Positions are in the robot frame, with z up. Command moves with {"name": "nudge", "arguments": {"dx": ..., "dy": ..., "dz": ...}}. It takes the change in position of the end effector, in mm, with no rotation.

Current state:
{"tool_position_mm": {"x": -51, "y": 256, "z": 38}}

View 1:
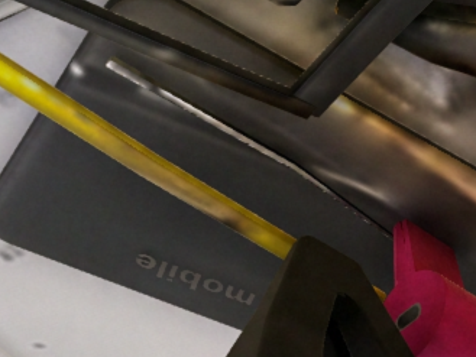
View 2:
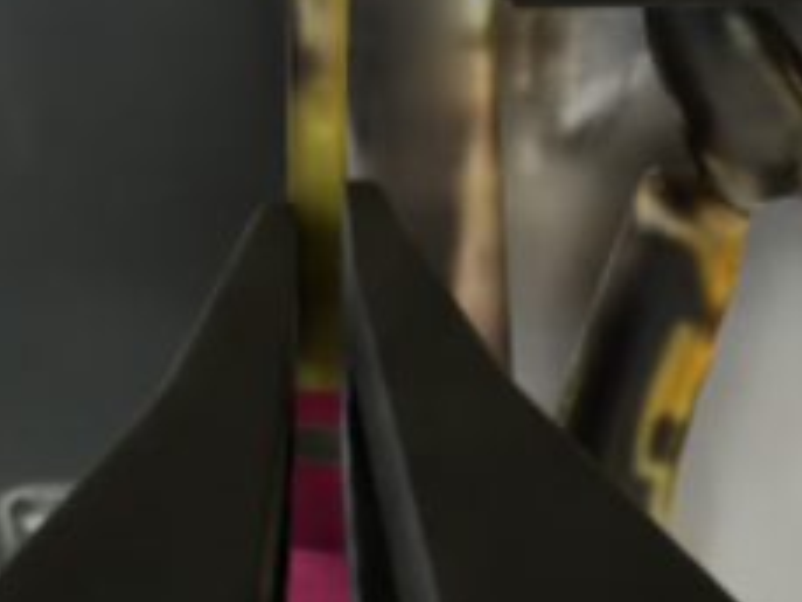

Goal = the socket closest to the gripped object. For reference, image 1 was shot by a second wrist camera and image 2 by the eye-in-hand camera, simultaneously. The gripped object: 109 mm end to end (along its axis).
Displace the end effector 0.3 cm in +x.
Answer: {"name": "nudge", "arguments": {"dx": 3, "dy": 0, "dz": 0}}
